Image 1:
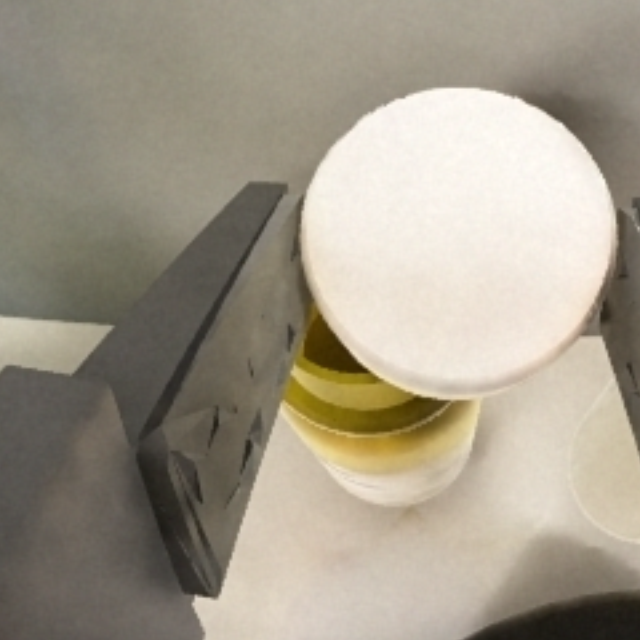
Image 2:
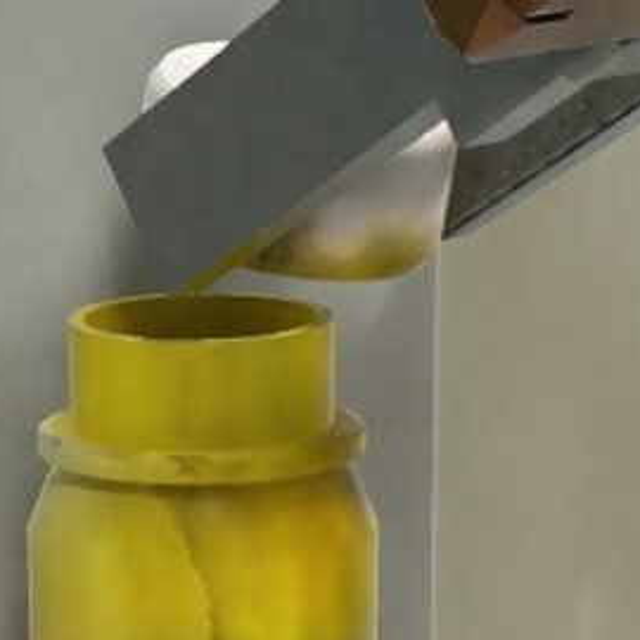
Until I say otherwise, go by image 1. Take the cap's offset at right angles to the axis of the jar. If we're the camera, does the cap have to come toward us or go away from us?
away from us

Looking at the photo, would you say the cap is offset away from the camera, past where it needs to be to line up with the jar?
No

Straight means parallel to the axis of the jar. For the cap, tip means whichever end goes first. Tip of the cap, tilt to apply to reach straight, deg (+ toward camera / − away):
14°

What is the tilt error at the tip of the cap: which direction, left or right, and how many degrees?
Right, 2°

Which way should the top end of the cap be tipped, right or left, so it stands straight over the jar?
It should be tipped right.

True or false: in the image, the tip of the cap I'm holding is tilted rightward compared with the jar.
True

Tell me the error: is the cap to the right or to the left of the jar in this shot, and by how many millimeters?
To the right, 11.7 millimeters

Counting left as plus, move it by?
11.7 mm
